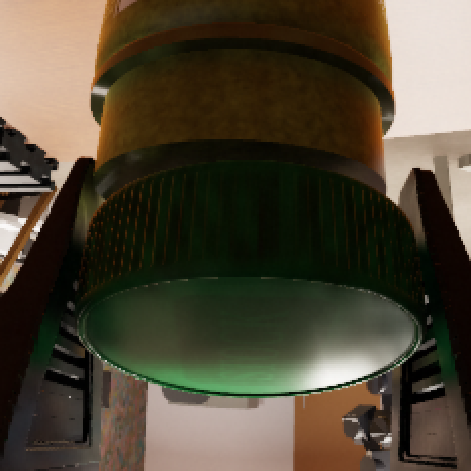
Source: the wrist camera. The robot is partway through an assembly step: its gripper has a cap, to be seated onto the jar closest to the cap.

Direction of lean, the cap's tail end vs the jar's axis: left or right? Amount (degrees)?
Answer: 0.1° right

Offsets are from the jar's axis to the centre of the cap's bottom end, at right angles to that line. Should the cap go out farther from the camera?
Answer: No

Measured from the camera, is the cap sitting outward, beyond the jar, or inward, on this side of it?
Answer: Outward

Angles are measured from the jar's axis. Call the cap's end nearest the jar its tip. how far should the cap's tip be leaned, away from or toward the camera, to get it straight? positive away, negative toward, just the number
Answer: -17.7°

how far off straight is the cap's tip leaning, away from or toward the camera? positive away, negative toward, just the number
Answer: +17.7°
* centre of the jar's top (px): x=240, y=199
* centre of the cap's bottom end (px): x=251, y=261
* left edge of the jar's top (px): x=95, y=191
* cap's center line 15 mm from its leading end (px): x=250, y=328
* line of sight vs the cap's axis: 60.8°
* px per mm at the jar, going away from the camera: 1.5
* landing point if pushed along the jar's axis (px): x=252, y=206
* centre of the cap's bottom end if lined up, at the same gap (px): x=238, y=256
